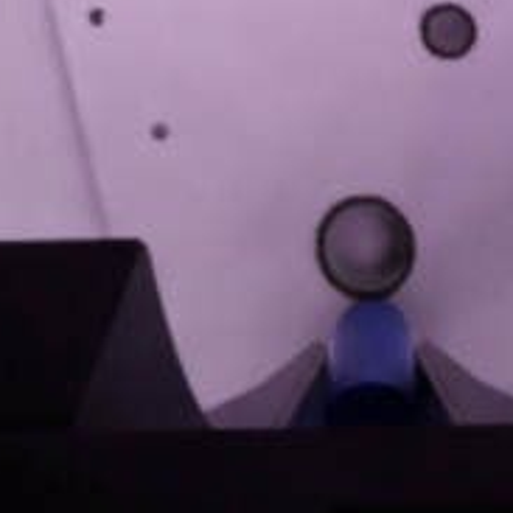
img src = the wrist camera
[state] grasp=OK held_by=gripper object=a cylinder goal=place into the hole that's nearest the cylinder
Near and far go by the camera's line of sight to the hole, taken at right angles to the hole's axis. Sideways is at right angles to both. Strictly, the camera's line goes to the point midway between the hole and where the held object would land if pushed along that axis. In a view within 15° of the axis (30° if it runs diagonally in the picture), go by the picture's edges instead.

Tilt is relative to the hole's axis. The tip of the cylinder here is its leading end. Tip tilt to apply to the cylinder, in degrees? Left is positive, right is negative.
-5°
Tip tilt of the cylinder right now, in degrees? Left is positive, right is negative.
+5°
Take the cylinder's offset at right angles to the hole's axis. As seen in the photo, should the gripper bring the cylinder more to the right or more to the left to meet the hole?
It should bring it more to the left.
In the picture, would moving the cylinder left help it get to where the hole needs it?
Yes
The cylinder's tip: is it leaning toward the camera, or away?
away
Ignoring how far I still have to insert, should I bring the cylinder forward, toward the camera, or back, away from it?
I should bring it forward.
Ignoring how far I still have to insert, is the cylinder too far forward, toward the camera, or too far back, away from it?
It's too far back.
